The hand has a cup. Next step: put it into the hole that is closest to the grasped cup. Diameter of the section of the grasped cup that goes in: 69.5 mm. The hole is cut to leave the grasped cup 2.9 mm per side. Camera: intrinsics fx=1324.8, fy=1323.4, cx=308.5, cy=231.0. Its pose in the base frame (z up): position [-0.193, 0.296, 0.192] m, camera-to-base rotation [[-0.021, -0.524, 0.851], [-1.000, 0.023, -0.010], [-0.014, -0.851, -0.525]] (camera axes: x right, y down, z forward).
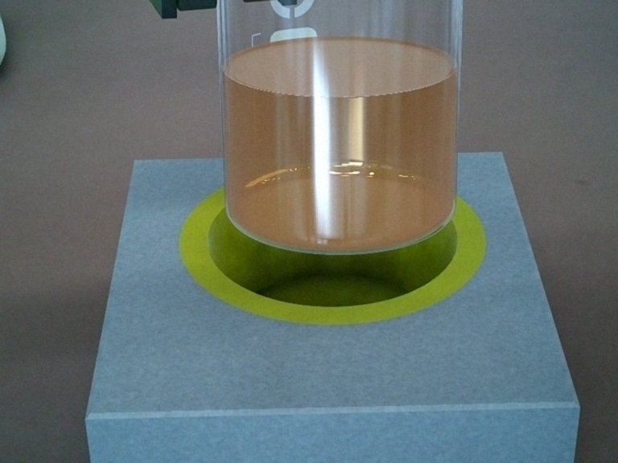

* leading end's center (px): (340, 215)
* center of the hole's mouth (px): (332, 235)
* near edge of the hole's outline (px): (331, 306)
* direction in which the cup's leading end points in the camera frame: [0.01, 0.93, 0.37]
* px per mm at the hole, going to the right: 3.3
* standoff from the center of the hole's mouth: 0.0050 m
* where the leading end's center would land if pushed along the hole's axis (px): (340, 229)
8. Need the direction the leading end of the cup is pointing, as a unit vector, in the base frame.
[-0.17, 0.00, -0.99]
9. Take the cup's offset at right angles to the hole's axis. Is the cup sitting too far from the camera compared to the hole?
Yes
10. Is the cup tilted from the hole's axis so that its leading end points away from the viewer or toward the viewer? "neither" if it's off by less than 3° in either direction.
toward
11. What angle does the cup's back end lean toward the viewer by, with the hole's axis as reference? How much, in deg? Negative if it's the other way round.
-9.7
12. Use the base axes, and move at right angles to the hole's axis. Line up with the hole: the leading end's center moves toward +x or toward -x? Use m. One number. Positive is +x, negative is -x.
-0.0033
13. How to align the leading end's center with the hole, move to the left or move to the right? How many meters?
left, 0.0025 m
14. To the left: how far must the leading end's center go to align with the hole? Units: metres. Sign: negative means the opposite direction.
0.0025
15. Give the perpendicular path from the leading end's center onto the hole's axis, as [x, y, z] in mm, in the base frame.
[-3.3, 2.6, 0.0]
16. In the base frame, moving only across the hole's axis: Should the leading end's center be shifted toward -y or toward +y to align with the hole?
+y
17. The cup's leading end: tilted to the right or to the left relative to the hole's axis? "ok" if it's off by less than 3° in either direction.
ok
